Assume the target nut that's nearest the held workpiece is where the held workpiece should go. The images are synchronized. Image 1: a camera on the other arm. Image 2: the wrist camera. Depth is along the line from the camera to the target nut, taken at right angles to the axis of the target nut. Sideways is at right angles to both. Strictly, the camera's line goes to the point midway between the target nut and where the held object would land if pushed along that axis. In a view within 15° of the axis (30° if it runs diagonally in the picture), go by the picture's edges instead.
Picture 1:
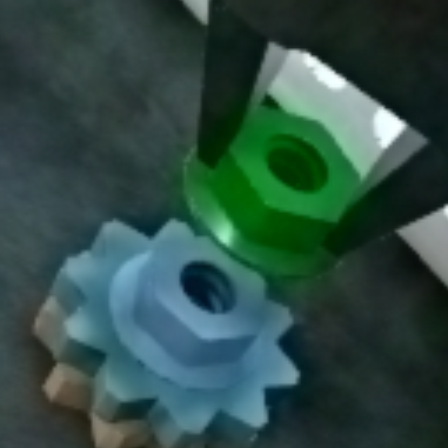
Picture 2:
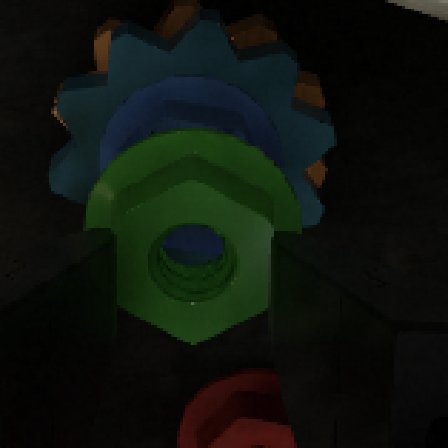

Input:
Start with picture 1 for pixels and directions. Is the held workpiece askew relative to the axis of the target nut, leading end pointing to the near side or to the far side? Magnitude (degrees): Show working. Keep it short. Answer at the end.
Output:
If it were straight, the held workpiece would be seen about 50° from end-on
It's seen about 48° from end-on
Its tail end leans 50 - 48 = 2° to the near side, so its leading end points to the far side
So: 2° to the far side

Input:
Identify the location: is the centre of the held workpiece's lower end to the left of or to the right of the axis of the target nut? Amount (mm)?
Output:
0.1 mm right

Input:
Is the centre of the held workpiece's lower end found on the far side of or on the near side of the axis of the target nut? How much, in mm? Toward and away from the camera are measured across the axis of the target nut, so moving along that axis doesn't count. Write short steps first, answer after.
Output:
Picture 1: leading end at (267, 206), target nut at (210, 286)
Picture 2: leading end at (192, 227), target nut at (190, 188)
Let g be the gap along the axis, d the offset away from picture 1's camera, and s the offset to the right in picture 1
s ≈ 0.1 mm
In picture 1 it looks 18.1 mm out along the axis: 0.71 g + 0.7 d = 18.1
In picture 2 it looks 6.0 mm out along the axis: 0.39 g - 0.92 d + 0.04 s = 6.0
Solving: g = 22.5 mm, d = 3.0 mm
So: 3.0 mm to the far side
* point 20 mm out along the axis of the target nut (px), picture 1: (254, 223)
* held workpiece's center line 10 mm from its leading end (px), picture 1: (291, 171)
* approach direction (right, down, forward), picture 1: [-0.43, 0.46, 0.78]
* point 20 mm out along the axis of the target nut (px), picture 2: (191, 237)
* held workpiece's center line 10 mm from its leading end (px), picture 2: (192, 256)
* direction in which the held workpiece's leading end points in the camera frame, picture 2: [0.09, -0.27, 0.96]
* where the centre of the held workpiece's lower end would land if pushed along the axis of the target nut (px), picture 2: (191, 173)
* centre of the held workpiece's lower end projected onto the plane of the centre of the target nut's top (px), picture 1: (216, 278)
